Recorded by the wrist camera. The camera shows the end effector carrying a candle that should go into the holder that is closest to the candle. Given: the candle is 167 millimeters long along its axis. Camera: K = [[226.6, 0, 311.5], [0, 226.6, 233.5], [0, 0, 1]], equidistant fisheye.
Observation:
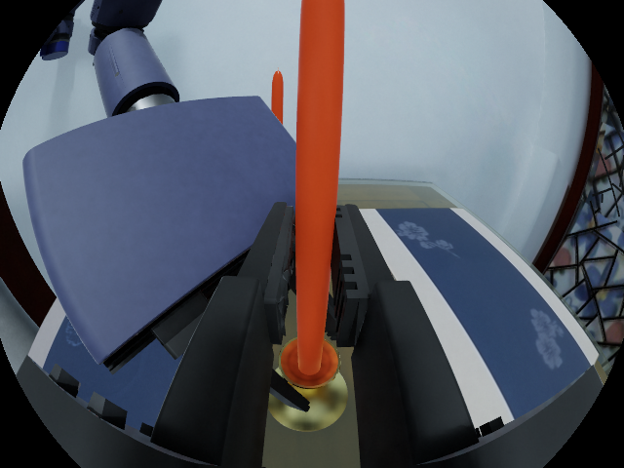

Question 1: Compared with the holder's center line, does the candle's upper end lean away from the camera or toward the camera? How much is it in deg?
Away, 3°
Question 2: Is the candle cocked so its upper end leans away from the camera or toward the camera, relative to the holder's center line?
Away
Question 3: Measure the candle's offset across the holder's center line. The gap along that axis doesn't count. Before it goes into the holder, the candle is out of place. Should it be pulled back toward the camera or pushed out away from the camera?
Pushed out
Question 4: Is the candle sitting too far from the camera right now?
No
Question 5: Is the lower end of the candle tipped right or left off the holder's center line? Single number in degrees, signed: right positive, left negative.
1
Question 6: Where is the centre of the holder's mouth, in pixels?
[309, 360]
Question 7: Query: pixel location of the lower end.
[309, 366]
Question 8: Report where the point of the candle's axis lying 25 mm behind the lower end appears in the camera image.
[310, 342]
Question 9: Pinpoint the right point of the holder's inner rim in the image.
[337, 361]
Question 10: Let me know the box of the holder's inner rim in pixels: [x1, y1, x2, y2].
[282, 337, 337, 384]
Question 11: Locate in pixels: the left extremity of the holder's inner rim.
[282, 357]
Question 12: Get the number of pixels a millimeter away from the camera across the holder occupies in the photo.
1.6
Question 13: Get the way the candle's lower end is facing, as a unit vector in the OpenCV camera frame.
[-0.03, 0.87, 0.50]
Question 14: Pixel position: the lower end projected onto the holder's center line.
[309, 357]
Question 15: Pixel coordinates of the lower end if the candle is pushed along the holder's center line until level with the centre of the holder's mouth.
[309, 369]
